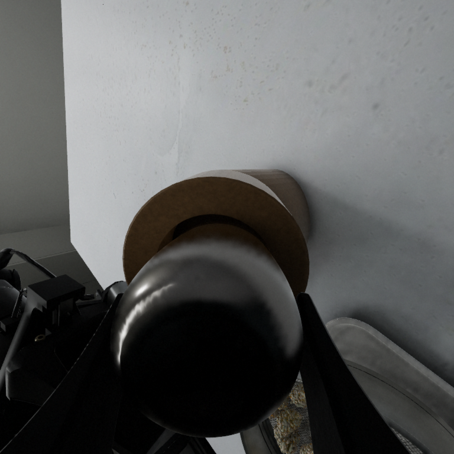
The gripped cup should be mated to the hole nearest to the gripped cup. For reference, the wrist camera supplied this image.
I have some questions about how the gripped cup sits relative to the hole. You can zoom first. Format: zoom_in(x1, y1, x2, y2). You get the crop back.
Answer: zoom_in(50, 160, 330, 440)
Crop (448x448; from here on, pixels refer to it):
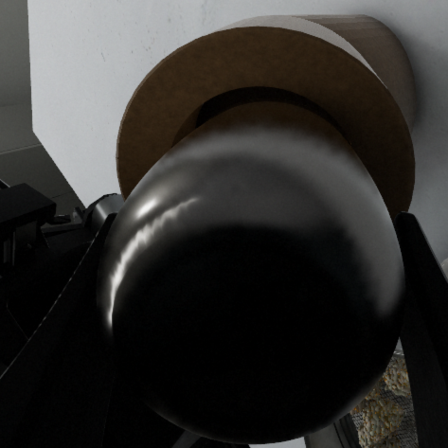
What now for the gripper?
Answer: Tilt the gripped cup's tail end 5° away from the camera, pivoting on its leading end. Move the gripped cup 3.8 mm left. Then push it straight in.
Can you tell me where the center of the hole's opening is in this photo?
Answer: (261, 179)
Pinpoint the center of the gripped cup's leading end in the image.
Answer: (269, 187)
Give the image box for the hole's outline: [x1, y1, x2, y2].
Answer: [168, 86, 358, 259]
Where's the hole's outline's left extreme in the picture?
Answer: (169, 157)
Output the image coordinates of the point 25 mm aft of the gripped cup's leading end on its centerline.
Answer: (263, 220)
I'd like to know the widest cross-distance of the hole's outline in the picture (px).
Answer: 191
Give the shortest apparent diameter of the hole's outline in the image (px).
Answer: 171
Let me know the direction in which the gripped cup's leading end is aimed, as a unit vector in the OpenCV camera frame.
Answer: [0.04, -0.21, 0.98]
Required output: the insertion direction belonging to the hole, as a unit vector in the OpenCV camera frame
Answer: [0.07, -0.29, 0.95]
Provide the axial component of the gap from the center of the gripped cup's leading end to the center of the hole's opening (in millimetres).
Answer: 5.4
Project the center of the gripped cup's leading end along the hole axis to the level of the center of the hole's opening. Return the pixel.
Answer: (271, 181)
